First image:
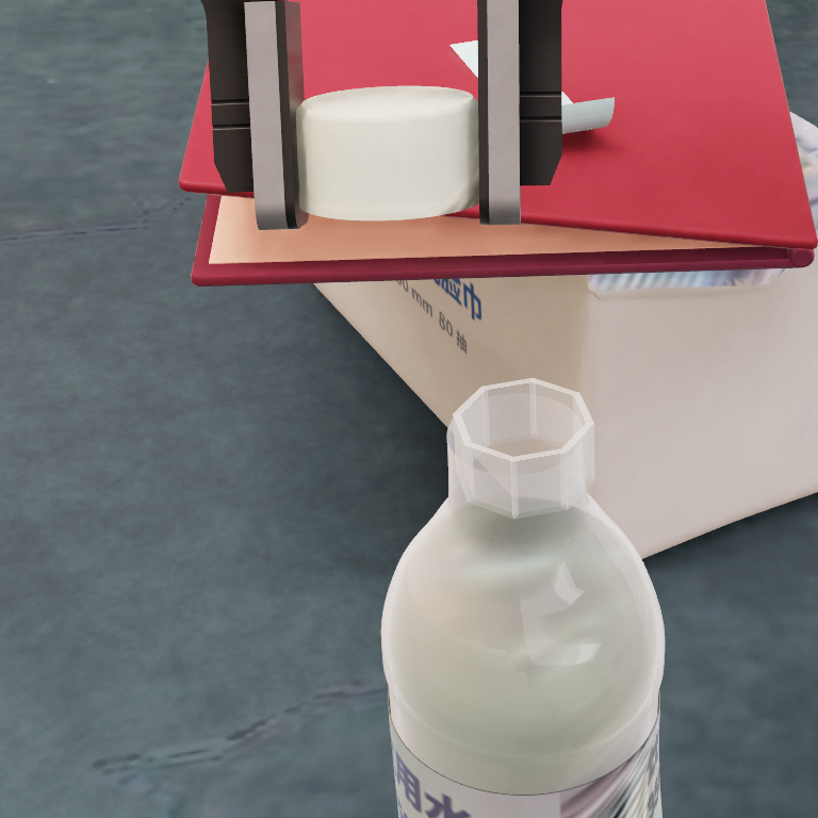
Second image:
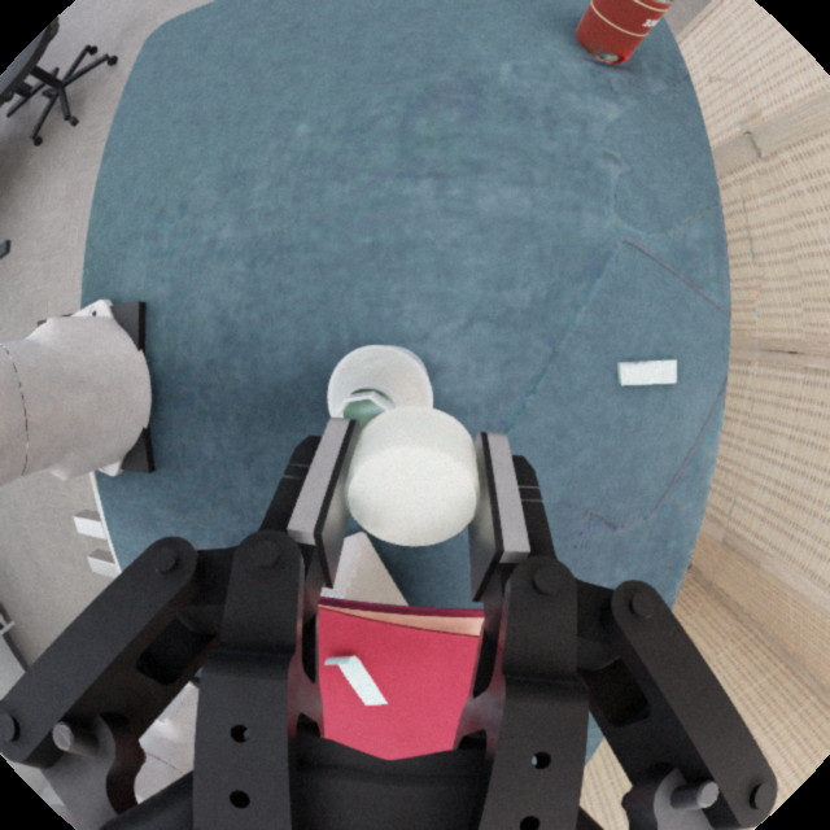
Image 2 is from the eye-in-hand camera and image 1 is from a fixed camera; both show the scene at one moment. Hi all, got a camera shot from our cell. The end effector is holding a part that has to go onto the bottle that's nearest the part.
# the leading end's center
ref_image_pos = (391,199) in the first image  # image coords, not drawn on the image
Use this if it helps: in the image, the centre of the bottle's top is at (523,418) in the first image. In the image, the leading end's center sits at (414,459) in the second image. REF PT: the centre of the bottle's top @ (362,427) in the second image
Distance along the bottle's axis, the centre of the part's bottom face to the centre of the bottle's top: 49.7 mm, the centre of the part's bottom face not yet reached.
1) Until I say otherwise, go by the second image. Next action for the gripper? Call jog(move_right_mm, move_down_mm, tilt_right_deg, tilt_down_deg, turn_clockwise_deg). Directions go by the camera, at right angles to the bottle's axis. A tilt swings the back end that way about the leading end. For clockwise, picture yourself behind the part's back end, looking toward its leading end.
jog(-21.4, 2.5, 2, -18, 0)
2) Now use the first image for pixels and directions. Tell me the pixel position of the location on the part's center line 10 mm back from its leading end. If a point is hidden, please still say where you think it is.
(389,141)
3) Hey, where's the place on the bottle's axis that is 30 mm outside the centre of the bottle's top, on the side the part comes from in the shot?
(519,281)
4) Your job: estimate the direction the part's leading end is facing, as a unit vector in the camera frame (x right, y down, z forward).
[0.04, 0.95, 0.31]
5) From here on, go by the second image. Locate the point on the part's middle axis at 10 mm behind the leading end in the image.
(413,484)
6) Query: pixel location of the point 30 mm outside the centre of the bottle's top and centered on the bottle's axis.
(348,447)
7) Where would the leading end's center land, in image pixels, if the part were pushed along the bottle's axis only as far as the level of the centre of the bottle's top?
(416,421)
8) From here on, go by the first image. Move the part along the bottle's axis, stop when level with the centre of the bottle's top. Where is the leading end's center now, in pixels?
(408,435)
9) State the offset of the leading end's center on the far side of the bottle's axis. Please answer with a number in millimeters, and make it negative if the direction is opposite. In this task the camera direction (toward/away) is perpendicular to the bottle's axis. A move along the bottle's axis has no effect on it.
-3
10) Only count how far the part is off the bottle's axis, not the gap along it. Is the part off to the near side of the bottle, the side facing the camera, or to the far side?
near
